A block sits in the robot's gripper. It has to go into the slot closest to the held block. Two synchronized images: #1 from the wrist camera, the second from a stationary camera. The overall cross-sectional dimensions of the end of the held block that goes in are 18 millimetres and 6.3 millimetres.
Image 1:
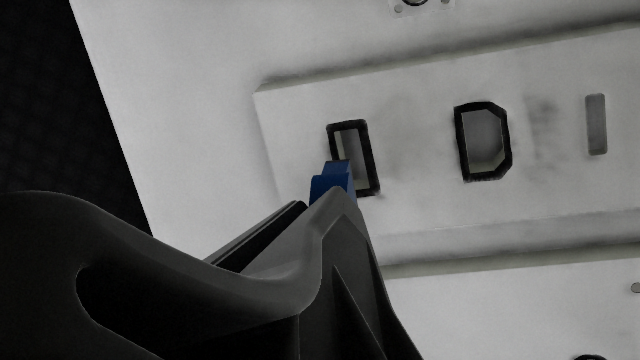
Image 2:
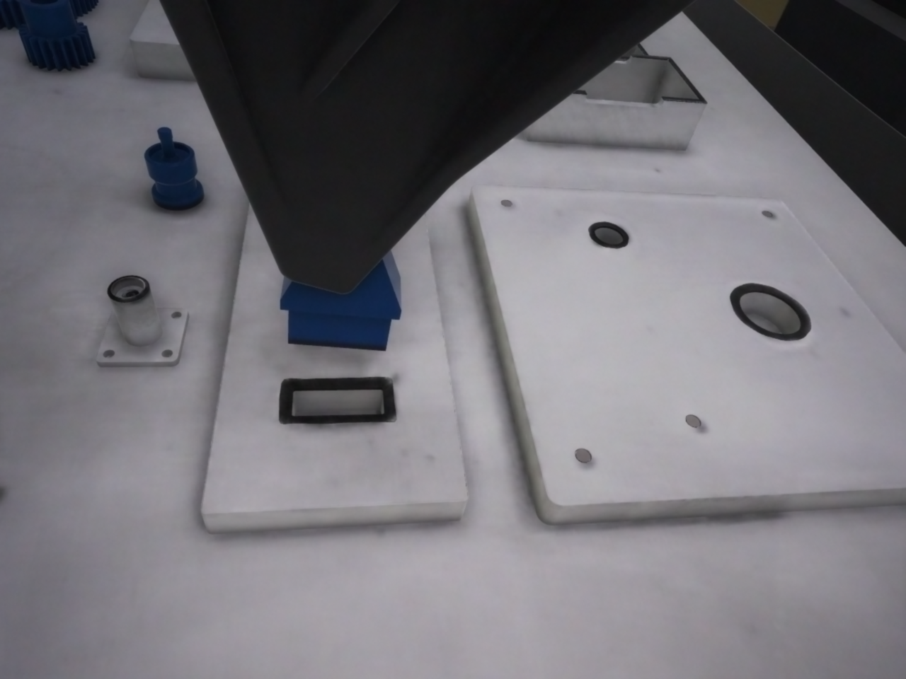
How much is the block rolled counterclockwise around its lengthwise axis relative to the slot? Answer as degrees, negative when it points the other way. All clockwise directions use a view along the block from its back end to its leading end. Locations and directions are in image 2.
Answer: -3
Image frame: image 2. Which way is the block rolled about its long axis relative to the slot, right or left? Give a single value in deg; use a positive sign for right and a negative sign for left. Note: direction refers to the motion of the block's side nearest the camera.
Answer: -3
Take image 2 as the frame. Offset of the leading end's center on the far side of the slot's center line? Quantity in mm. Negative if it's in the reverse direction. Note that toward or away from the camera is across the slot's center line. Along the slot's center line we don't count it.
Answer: 0.5
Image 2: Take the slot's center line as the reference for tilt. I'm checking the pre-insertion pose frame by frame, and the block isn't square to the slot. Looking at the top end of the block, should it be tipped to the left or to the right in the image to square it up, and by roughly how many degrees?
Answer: To the left, about 4°
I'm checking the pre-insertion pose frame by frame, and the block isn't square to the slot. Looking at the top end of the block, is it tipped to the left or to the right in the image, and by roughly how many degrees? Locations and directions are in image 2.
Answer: To the right, about 4°
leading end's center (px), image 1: (343, 190)
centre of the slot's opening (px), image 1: (351, 160)
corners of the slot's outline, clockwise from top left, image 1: (332, 131), (357, 128), (370, 189), (346, 192)
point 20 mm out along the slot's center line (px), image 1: (341, 190)
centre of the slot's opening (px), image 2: (338, 401)
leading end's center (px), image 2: (338, 335)
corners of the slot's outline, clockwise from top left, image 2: (293, 388), (383, 387), (384, 414), (291, 416)
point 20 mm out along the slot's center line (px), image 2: (338, 338)
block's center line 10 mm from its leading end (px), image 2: (342, 297)
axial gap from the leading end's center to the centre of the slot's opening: 20.3 mm
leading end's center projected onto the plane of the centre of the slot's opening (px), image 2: (338, 399)
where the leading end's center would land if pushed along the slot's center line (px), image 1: (353, 160)
